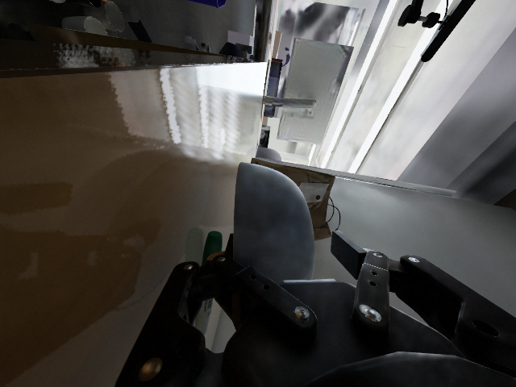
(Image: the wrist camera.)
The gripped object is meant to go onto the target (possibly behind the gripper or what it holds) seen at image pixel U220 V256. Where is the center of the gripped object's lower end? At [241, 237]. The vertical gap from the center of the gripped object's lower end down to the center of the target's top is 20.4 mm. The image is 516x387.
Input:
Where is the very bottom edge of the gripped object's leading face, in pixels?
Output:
[240, 328]

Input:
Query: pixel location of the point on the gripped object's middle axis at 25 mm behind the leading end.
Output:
[263, 237]

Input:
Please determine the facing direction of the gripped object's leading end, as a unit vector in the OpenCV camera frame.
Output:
[-1.00, 0.01, -0.03]

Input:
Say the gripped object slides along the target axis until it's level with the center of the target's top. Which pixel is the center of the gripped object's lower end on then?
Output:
[224, 234]

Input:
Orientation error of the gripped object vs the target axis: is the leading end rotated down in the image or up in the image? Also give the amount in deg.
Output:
down, 11 deg

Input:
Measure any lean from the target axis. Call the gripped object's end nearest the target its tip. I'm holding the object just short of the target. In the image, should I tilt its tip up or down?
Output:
Up

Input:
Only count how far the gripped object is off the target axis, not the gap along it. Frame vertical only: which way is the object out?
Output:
Toward the top

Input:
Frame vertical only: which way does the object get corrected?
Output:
Toward the bottom
